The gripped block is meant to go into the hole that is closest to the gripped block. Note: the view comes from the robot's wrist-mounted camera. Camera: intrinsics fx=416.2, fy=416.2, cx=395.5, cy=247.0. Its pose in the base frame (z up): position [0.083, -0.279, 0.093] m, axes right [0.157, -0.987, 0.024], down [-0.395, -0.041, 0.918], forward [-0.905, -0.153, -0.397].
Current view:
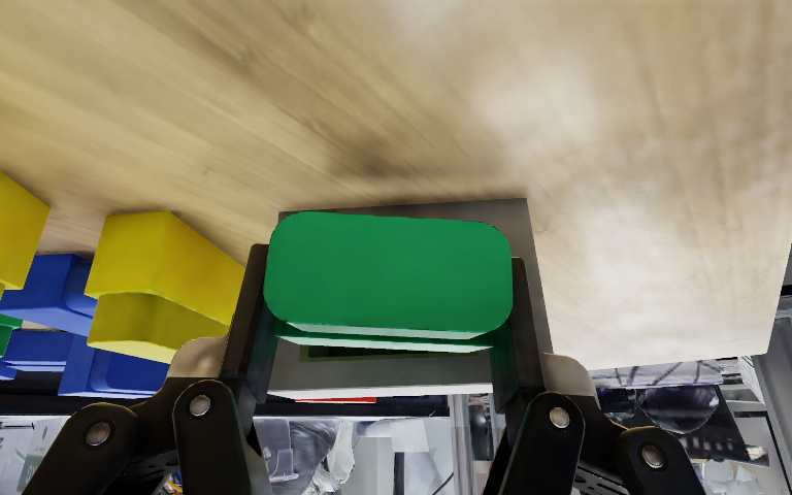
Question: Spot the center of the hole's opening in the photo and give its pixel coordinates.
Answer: (387, 314)
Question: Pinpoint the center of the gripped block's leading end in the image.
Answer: (385, 305)
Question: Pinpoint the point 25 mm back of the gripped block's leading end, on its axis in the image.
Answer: (387, 294)
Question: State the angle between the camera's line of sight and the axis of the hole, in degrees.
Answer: 15
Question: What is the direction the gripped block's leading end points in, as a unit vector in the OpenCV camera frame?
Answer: [-0.04, 0.29, 0.96]
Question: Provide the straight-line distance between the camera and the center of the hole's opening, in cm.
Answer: 17.2 cm
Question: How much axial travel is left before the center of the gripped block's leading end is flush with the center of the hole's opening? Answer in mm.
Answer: Hard to tell from nearly end-on: about 3 to 21 mm. A look from the side would help.
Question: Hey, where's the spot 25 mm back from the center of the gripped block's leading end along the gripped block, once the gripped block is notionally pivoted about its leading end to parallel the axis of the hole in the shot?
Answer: (378, 285)
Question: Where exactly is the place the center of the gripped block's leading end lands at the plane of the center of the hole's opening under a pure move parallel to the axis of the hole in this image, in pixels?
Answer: (388, 315)
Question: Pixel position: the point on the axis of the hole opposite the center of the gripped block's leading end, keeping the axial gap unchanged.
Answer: (384, 305)
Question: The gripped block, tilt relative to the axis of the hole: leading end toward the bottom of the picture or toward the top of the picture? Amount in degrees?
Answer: 7° up
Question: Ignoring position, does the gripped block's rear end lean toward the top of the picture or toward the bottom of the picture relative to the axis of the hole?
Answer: down
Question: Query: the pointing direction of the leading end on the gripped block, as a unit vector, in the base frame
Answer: [-0.99, -0.12, -0.12]
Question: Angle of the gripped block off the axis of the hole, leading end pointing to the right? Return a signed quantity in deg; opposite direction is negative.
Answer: -6
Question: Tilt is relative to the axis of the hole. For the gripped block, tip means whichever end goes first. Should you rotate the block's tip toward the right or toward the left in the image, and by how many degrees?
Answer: Toward the right, 6°
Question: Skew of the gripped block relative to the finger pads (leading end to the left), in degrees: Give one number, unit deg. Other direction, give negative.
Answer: 0
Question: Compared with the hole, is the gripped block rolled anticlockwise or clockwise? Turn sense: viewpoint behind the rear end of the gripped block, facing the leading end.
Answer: clockwise
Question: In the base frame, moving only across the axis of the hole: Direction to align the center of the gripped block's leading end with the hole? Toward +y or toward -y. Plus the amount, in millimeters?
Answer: 0.6 mm +y
